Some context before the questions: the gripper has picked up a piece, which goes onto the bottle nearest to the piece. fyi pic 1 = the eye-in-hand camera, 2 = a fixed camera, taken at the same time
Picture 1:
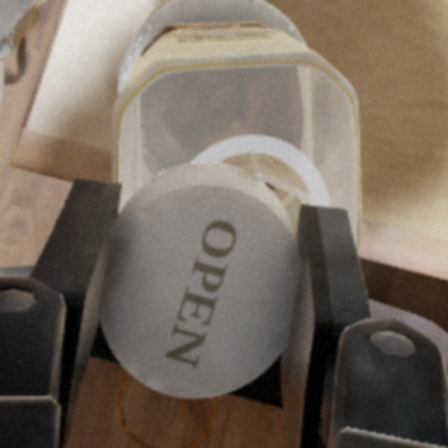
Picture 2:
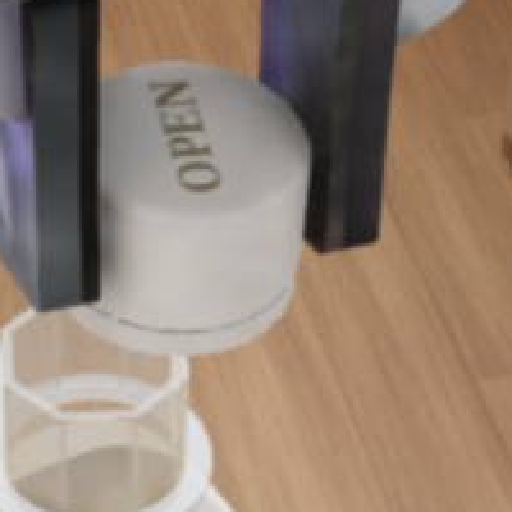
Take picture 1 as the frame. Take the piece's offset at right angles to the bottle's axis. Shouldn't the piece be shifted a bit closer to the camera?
No

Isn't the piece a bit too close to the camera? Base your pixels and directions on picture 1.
Yes

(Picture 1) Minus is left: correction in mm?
10 mm

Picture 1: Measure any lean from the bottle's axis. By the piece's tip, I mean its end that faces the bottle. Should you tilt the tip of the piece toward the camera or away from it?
toward
